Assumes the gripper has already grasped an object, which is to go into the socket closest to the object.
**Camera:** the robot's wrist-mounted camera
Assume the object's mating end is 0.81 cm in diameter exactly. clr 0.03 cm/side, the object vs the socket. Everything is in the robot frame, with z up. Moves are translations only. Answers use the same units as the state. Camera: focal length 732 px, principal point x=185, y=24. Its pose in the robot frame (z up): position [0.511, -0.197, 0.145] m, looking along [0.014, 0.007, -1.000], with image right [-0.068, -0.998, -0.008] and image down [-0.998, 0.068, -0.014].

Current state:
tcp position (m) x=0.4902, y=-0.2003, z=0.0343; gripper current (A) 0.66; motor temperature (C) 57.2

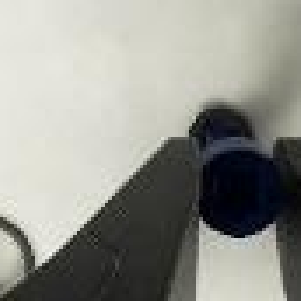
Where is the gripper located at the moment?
x=0.4902, y=-0.2003, z=0.0343
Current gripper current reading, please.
0.66 A
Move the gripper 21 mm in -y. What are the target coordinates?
x=0.4902, y=-0.2213, z=0.0343
